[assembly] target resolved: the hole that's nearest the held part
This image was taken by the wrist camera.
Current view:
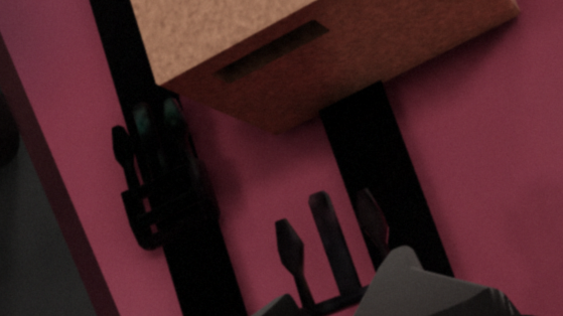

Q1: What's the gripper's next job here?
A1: Twist the held part 17 degrees anticlockwise, as seen from its rear end. Then slide it straight in.
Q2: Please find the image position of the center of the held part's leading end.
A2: [317, 194]
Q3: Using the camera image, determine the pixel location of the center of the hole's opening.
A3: [269, 52]
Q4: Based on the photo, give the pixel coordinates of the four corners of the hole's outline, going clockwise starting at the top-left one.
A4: [209, 74], [313, 18], [330, 30], [229, 84]
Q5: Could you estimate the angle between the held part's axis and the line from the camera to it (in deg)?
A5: 73
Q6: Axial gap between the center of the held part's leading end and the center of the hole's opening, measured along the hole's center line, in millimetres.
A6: 31.0 mm
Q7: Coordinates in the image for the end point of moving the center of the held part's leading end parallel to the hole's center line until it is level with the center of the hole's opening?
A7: [269, 53]
